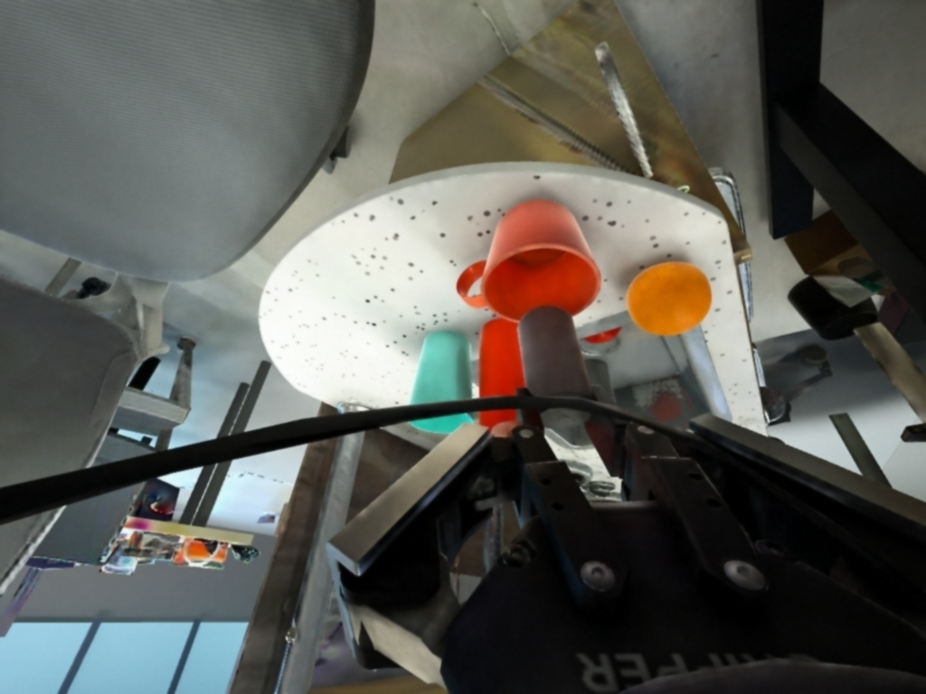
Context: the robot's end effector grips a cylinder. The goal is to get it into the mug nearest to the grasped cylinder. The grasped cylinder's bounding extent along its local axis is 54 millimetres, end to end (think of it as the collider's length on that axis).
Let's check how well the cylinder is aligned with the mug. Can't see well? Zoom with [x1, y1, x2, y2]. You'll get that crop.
[390, 200, 680, 490]
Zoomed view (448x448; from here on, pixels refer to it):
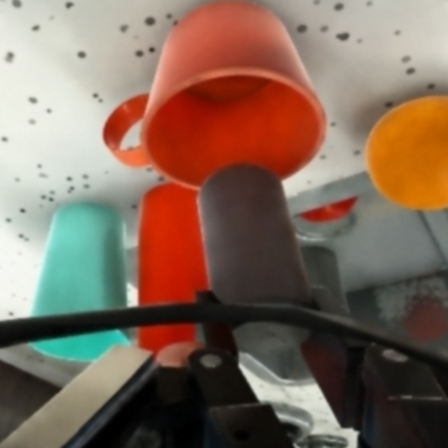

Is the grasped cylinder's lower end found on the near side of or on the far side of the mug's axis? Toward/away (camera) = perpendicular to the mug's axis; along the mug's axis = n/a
Far side

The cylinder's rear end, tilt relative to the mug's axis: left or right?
Right

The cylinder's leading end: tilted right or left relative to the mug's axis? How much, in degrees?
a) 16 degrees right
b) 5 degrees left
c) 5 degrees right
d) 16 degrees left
b

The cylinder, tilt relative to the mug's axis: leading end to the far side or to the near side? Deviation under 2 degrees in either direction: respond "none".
Far side

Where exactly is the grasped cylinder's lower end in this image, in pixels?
(237, 186)

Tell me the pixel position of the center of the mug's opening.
(230, 139)

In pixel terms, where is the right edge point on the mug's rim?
(319, 130)

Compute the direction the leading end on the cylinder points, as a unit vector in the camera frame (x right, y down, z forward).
[-0.02, -0.79, 0.61]

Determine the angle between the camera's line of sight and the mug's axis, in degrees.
48

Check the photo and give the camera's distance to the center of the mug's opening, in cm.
19.1 cm

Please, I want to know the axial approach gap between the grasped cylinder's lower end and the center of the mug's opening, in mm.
10

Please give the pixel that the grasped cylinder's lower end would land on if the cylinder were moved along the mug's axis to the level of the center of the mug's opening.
(236, 164)
